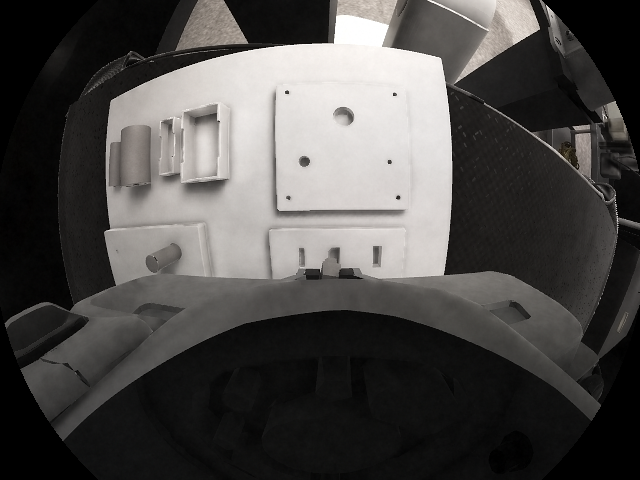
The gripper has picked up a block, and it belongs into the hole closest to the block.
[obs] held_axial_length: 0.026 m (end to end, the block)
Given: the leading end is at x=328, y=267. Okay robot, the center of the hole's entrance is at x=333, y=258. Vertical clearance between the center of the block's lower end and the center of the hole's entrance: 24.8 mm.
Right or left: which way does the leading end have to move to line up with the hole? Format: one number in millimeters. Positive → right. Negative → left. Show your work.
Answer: Leading end at x=328, y=267, hole at x=333, y=258
Gap along the axis ≈ 24.8 mm
Pushed straight in, it lands at x=327, y=256
Its miss has a component of 5.6 px left
Scale that way ≈ 1.19 px/mm
Offset = 5.6 / 1.19 = 4.7 mm
Final answer: 4.7
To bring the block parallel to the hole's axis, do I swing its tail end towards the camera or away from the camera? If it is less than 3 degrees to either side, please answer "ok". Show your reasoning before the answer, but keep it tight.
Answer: Leading end at x=328, y=267
10 mm back along its center line: x=328, y=275
If it were straight, that would be at x=329, y=272
The difference has a component of 2.8 px away from the camera
At about 1.32 px/mm, that's 2.8 / 1.32 = 2.1 mm
Its tail end leans asin(2.1 / 10) = 12° that way, so its leading end points towards the camera
Final answer: Towards
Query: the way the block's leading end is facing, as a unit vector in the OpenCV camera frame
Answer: [0.02, -0.44, 0.90]
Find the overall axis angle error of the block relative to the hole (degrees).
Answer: 12 degrees
